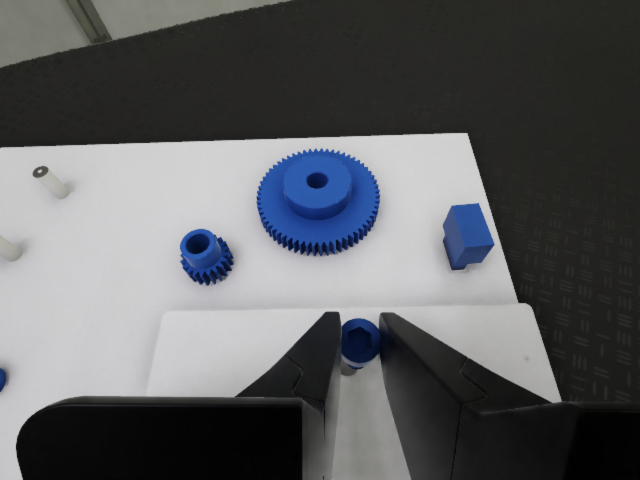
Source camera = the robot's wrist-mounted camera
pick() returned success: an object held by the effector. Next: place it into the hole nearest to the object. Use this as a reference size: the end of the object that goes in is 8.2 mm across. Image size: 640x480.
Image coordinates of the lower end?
(356, 357)
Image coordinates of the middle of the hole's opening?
(347, 363)
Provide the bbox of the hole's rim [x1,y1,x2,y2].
[335, 351, 359, 375]
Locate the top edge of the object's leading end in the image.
(355, 345)
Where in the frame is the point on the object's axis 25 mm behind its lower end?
(359, 342)
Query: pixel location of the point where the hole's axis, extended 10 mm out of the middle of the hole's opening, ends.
(347, 356)
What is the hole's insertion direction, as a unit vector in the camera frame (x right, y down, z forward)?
[0.04, 0.52, 0.86]
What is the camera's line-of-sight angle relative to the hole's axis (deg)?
12.9 degrees
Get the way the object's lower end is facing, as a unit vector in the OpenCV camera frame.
[0.06, 0.46, 0.89]
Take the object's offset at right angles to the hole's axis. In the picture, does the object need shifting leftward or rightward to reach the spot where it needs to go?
It needs shifting leftward.
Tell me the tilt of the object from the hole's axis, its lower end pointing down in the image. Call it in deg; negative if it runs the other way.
-3.6
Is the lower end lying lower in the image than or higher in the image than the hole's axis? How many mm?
Lower, 0.2 mm
